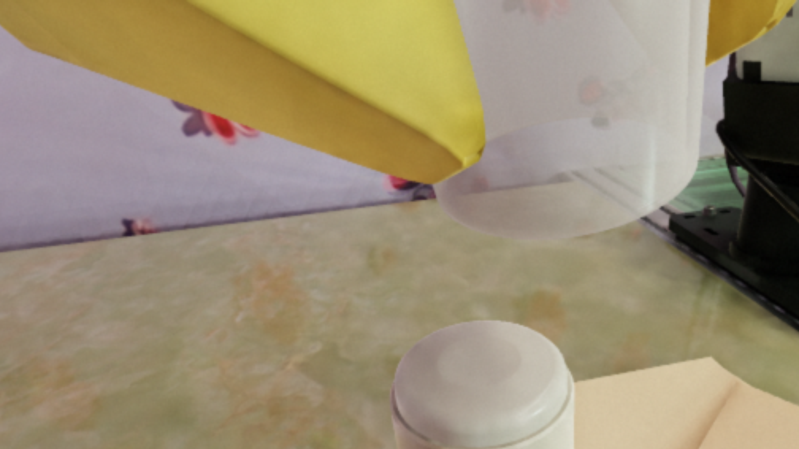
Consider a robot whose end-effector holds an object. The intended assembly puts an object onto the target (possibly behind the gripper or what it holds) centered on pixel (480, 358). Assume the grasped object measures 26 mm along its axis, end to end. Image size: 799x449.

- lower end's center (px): (560, 168)
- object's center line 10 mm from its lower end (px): (548, 65)
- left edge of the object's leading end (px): (437, 187)
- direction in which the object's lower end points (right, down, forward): [0.19, 0.77, 0.61]
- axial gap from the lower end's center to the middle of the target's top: 22 mm
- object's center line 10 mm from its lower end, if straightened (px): (562, 59)
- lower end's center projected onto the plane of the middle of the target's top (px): (556, 352)
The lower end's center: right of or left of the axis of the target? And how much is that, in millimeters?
9 mm right
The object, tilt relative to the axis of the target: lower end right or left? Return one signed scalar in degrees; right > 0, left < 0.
+8.0
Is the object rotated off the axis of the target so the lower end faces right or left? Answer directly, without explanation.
right
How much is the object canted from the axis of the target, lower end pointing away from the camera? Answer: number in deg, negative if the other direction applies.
+11.1
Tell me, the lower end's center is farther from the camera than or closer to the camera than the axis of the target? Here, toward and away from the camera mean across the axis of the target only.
farther
